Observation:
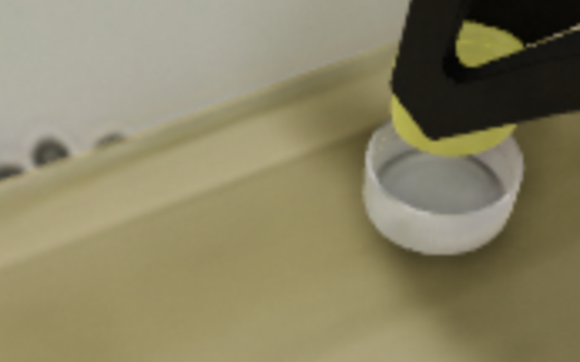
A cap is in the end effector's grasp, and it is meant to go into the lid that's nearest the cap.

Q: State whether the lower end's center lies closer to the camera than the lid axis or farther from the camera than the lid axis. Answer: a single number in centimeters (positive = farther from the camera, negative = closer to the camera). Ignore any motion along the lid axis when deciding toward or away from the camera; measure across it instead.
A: 0.0
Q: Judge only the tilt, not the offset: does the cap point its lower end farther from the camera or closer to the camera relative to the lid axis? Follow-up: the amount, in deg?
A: 0 degrees
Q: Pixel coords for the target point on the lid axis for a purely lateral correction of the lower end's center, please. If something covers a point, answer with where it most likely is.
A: [453, 114]
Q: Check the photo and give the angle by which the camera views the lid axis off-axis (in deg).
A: 54
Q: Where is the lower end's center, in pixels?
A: [454, 114]
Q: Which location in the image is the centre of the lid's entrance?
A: [444, 159]
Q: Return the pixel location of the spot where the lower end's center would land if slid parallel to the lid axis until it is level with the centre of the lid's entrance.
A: [445, 159]
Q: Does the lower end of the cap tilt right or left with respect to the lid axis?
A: Right
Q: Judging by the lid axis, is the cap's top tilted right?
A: No
